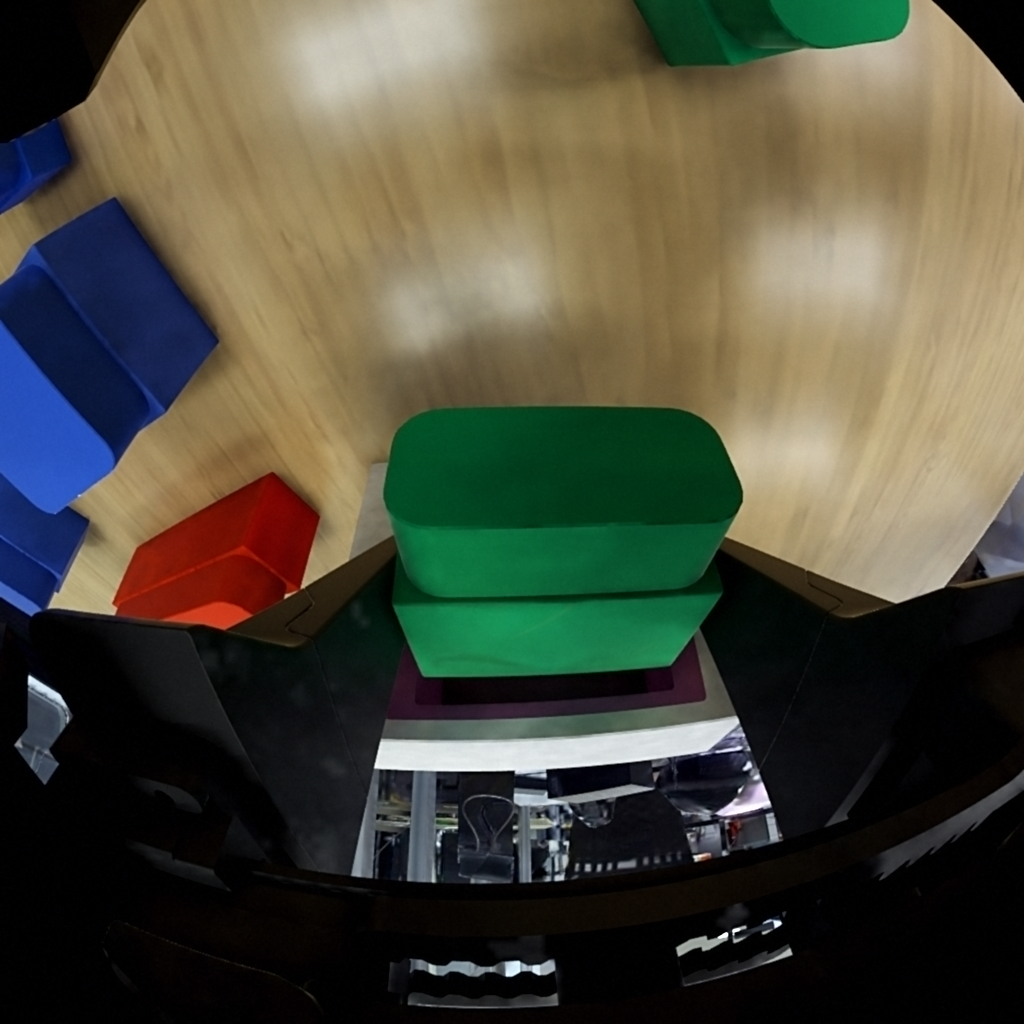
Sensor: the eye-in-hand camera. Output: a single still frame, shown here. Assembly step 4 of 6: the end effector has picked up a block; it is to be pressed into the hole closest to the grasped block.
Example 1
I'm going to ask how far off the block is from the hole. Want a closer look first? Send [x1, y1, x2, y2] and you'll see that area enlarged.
[300, 290, 840, 830]
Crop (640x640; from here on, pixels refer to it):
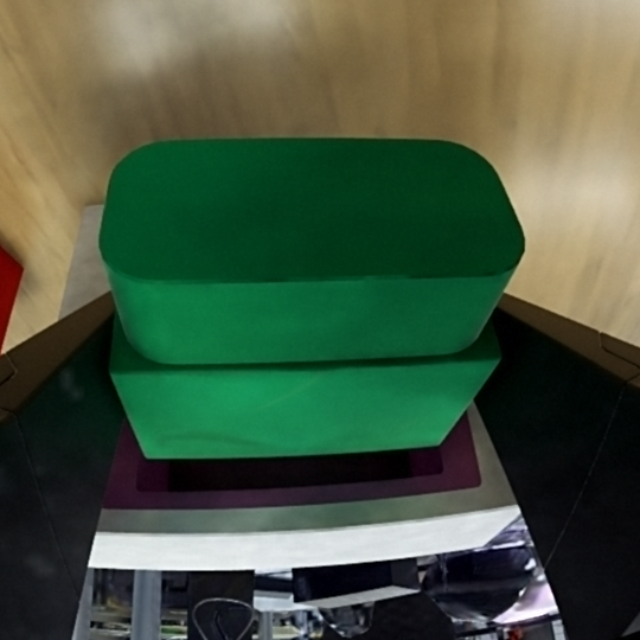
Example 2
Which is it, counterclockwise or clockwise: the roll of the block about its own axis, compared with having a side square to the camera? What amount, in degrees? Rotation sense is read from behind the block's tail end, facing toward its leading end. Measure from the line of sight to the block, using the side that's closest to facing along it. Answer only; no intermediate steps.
11.4° counterclockwise
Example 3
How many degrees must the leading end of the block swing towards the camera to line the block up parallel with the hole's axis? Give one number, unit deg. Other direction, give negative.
1.8
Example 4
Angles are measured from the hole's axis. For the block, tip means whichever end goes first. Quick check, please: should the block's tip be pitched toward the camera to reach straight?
Yes
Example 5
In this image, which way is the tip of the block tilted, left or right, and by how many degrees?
Left, 4.8 degrees
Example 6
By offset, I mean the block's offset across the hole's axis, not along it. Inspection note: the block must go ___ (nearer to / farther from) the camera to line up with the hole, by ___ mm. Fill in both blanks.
Nearer to, 3.6 mm
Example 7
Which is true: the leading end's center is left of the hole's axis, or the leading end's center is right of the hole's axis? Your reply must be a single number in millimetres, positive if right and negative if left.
1.3
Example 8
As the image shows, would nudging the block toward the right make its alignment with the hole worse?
Yes
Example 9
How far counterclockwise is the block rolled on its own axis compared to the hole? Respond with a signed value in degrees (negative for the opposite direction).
0.8
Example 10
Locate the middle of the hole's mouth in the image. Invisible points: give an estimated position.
(286, 415)
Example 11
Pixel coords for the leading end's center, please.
(291, 389)
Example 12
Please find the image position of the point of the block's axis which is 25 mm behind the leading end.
(299, 328)
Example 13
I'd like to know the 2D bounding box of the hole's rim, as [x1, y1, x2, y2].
[135, 340, 444, 491]
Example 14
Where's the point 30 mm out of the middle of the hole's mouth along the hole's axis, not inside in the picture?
(281, 342)
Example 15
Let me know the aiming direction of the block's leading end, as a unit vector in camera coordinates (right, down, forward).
[-0.01, 0.63, 0.78]
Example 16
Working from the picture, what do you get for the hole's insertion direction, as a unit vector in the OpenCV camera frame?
[0.08, 0.65, 0.75]
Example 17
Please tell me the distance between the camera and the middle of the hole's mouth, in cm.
13.2 cm
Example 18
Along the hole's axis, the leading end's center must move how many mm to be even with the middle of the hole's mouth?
5.3 mm
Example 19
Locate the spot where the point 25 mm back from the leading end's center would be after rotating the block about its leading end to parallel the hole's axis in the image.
(288, 325)
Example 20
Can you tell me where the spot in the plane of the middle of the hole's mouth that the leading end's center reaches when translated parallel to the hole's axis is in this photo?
(291, 400)
